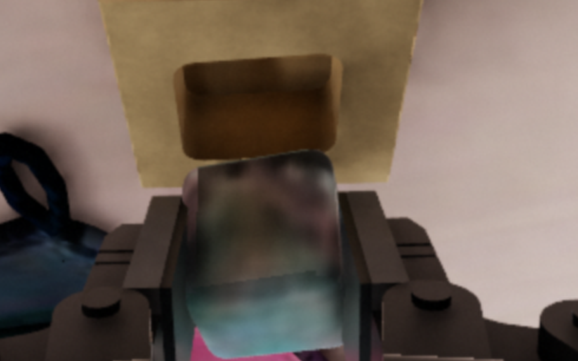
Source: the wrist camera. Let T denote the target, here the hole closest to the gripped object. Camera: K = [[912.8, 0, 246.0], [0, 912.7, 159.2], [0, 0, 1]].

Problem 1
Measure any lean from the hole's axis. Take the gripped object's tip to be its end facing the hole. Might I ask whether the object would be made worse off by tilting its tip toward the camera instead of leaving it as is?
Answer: No
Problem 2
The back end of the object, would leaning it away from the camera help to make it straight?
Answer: Yes
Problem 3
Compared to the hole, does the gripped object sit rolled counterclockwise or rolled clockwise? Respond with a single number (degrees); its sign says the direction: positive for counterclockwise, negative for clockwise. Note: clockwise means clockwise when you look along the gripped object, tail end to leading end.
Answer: 9
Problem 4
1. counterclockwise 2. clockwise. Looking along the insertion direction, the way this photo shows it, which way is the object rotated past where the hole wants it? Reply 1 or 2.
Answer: 1
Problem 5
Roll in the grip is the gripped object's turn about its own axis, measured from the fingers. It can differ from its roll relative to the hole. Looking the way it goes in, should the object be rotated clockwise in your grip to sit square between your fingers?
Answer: Yes
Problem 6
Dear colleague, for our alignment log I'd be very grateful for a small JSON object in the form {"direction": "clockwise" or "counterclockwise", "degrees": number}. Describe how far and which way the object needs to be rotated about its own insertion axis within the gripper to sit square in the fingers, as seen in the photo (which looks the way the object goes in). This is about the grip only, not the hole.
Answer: {"direction": "clockwise", "degrees": 9}
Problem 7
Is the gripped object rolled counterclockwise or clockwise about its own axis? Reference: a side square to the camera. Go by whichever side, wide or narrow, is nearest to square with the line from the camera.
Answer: Counterclockwise
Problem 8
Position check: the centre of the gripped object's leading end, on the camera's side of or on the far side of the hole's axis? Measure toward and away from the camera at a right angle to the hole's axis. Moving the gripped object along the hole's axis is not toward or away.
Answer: Far side
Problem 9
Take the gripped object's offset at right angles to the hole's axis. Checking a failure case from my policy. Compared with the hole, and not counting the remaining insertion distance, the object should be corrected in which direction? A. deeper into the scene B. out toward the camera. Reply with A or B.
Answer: B
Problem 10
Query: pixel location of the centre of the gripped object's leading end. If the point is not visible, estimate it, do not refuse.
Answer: (265, 193)
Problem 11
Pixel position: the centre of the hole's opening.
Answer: (257, 111)
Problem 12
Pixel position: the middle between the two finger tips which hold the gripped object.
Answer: (265, 261)
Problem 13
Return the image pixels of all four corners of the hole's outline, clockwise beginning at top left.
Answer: (168, 58), (344, 53), (334, 157), (184, 160)
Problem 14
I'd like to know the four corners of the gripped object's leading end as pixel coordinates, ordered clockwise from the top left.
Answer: (180, 158), (326, 140), (343, 225), (214, 239)
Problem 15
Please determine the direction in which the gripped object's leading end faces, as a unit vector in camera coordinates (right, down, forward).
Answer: [-0.01, -0.80, 0.60]
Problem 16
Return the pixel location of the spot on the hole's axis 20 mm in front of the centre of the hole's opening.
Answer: (260, 211)
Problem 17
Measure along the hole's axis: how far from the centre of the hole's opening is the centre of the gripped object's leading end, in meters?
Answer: 0.010 m
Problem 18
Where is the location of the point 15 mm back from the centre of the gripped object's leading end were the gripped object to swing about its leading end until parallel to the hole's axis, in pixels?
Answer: (267, 270)
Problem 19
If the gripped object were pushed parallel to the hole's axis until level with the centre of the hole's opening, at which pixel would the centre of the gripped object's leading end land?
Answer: (264, 145)
